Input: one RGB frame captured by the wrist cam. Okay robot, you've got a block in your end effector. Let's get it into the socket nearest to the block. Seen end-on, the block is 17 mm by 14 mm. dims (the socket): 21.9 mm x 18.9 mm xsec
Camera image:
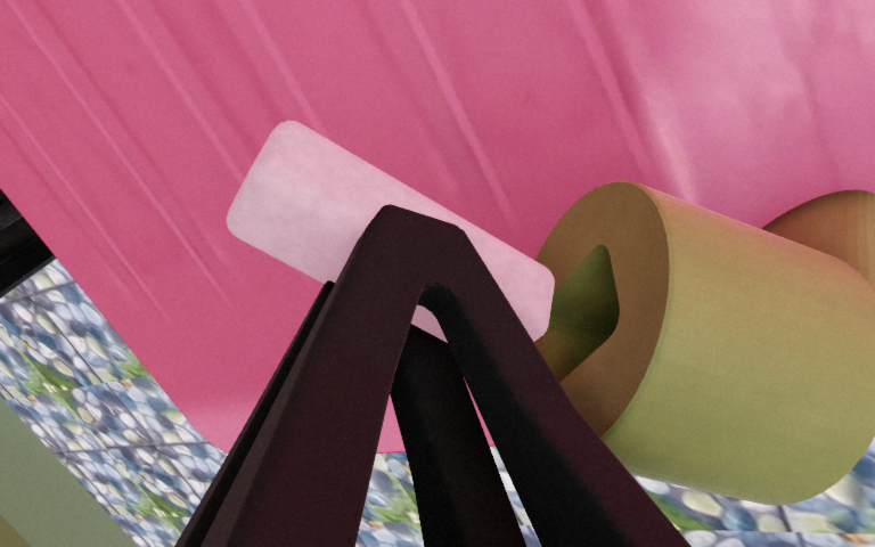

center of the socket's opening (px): [577, 314]
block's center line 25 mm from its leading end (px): [396, 252]
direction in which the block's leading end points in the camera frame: [0.84, 0.47, 0.25]
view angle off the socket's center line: 60°
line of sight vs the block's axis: 67°
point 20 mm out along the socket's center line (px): [473, 283]
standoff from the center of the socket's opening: 10 mm
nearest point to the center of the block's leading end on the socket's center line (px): [525, 299]
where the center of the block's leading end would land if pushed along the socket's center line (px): [581, 341]
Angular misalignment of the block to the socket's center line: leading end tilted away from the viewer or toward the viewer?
toward
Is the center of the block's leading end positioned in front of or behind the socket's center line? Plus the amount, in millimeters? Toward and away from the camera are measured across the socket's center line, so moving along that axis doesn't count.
4 mm in front
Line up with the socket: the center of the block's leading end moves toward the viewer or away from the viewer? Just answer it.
away
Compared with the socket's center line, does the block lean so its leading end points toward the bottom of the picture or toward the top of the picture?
down
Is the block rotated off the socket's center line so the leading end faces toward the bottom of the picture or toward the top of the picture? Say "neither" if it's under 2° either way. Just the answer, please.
down
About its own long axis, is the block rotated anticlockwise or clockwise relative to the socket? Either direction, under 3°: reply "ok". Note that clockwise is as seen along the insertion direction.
clockwise
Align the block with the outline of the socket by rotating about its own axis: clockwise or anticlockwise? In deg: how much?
4° anticlockwise
